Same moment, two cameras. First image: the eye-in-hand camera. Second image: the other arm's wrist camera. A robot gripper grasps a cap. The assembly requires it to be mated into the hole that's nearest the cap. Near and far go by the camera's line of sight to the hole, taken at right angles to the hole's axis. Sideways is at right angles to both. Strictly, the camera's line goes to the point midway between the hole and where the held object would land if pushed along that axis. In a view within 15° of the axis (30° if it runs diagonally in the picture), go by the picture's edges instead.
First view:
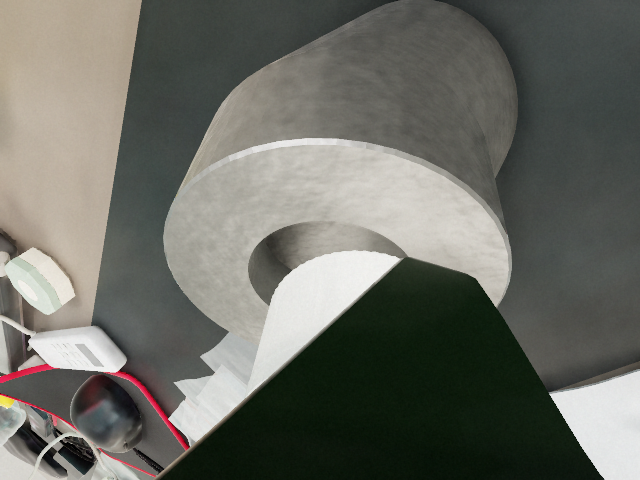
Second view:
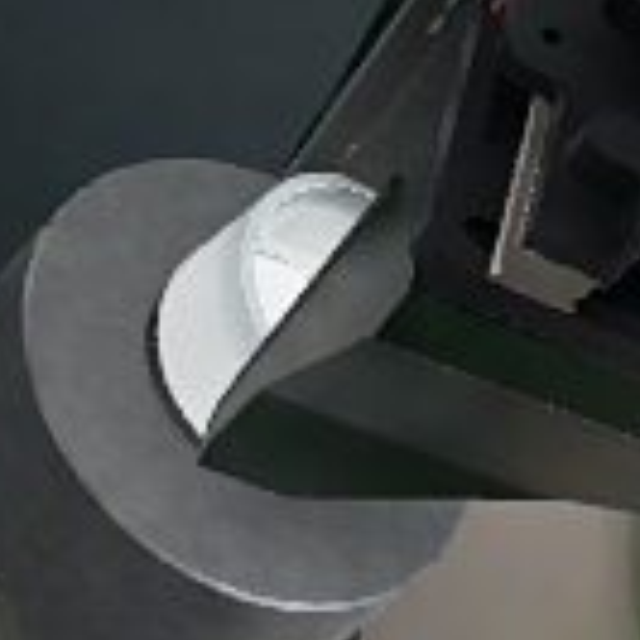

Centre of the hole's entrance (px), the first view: (331, 282)
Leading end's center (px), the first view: (359, 314)
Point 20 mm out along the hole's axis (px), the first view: (320, 380)
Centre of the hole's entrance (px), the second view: (260, 375)
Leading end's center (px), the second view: (263, 362)
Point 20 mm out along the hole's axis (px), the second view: (343, 297)
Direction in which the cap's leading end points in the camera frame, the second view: [-0.64, 0.43, 0.64]
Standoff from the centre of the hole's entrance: 8.8 mm
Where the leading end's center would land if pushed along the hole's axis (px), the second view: (227, 396)
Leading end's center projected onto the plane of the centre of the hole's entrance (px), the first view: (362, 274)
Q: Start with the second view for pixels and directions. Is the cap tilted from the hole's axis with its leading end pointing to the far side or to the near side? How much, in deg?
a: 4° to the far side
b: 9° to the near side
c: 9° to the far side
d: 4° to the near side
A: a
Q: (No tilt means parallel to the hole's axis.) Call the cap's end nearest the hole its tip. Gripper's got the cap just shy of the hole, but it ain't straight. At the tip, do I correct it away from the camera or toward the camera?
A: Toward
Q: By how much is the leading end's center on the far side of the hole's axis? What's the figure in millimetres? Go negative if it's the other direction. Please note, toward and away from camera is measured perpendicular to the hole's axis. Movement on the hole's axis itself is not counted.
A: -6.4
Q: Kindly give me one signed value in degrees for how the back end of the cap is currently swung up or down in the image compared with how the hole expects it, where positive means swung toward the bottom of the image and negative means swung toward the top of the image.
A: +5°
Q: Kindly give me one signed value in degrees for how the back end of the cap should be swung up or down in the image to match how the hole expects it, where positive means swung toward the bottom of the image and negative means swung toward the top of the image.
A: -5°
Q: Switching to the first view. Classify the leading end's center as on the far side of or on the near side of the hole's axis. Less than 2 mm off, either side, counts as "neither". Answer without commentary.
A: Near side
